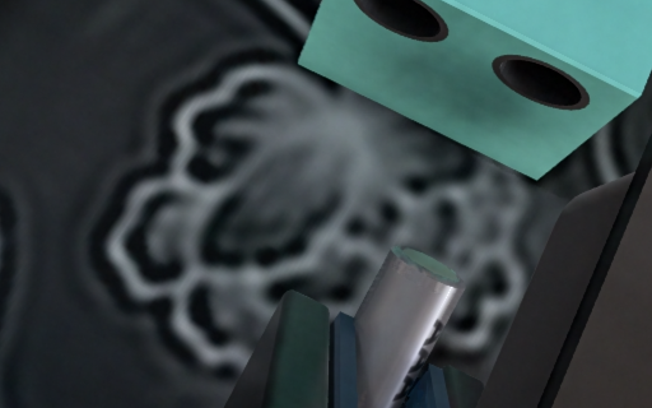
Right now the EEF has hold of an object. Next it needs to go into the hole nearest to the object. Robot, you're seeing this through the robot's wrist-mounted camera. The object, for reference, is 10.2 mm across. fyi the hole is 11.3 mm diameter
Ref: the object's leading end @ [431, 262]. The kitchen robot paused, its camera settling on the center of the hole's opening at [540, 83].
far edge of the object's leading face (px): [435, 256]
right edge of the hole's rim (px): [580, 100]
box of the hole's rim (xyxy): [500, 59, 581, 105]
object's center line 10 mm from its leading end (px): [392, 333]
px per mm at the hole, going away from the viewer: 3.0
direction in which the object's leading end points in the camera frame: [0.47, -0.87, -0.13]
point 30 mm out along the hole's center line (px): [451, 290]
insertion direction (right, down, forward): [0.39, -0.87, 0.29]
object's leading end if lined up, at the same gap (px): [456, 279]
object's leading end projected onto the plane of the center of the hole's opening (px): [517, 64]
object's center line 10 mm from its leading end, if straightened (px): [398, 337]
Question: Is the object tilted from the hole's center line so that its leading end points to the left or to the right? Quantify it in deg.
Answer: right, 5°
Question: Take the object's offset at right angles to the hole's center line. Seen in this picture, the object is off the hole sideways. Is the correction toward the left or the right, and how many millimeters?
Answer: Toward the right, 3.6 mm
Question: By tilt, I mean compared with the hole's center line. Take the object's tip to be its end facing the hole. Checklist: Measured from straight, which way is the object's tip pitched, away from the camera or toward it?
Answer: The tip is pitched 25° toward the camera.
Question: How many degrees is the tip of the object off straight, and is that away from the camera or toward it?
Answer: 25°, toward the camera
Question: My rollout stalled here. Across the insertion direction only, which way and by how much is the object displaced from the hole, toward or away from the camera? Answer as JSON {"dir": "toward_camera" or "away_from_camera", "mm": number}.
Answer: {"dir": "toward_camera", "mm": 2.6}
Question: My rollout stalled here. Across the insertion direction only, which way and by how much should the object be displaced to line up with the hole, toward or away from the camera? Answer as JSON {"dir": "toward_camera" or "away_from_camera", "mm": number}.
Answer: {"dir": "away_from_camera", "mm": 2.6}
